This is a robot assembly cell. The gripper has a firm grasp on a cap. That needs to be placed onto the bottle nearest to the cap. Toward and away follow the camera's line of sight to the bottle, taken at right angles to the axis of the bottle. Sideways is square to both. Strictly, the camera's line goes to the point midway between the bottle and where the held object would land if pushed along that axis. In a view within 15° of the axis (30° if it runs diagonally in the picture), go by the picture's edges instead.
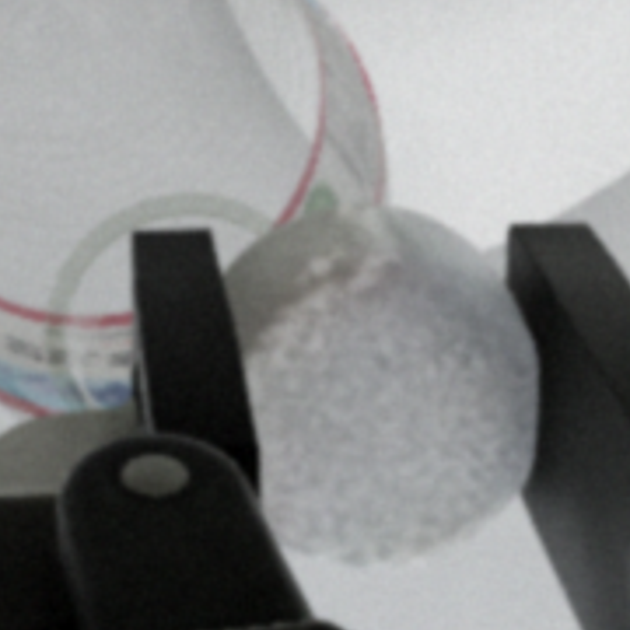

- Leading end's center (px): (355, 356)
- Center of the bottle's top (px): (202, 374)
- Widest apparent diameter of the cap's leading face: 331 px
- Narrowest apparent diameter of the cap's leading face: 300 px
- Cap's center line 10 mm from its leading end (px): (376, 413)
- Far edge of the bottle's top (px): (251, 474)
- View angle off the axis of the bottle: 25 degrees
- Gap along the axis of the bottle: 14.6 mm
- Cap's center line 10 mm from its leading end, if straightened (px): (385, 406)
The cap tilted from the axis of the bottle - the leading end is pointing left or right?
Right
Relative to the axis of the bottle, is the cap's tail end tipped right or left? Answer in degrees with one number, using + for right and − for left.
-5
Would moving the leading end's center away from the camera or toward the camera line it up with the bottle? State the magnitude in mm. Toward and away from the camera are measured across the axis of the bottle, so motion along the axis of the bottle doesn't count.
2.2 mm away
